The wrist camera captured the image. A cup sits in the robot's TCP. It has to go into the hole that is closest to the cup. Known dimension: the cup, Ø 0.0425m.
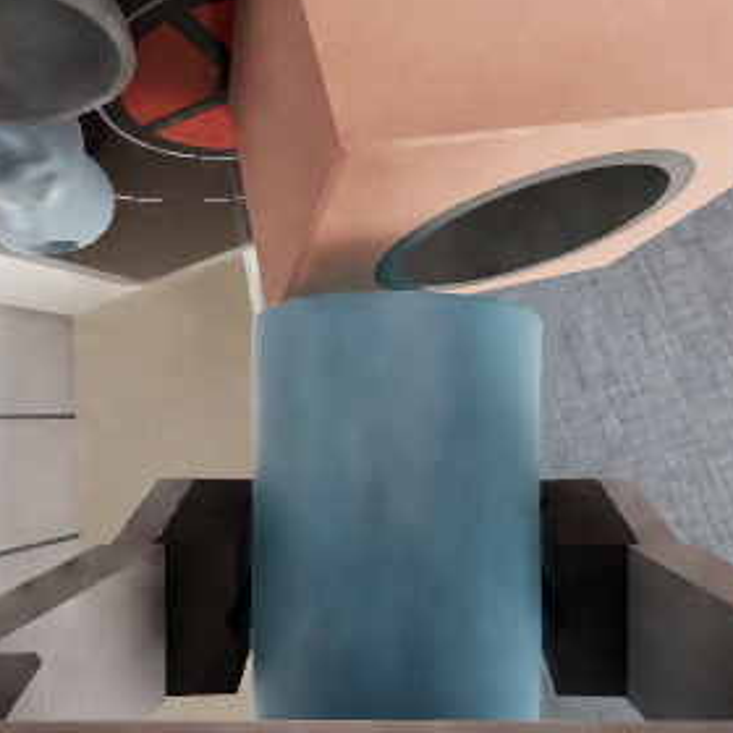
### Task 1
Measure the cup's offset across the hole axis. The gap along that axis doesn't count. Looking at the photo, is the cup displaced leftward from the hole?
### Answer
Yes
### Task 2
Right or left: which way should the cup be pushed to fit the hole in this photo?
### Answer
It should be pushed to the right.
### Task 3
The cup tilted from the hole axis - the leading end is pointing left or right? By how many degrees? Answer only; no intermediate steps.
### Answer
Right, 15°
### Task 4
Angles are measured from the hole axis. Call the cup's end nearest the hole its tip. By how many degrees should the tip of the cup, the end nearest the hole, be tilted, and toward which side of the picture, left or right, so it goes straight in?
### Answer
15° to the left
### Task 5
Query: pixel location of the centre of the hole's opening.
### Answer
[531, 233]
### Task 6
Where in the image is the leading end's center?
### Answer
[396, 324]
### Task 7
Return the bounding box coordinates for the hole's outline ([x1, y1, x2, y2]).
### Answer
[398, 164, 670, 285]
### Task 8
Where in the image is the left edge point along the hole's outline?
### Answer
[400, 276]
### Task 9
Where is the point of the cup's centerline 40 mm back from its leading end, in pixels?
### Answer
[396, 656]
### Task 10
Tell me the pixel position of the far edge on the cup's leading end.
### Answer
[416, 347]
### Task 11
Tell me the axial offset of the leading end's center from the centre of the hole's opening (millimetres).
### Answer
7.7 mm
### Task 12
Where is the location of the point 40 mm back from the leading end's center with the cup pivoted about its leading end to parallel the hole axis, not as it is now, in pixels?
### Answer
[482, 642]
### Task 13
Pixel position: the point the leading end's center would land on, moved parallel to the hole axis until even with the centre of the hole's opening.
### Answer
[383, 276]
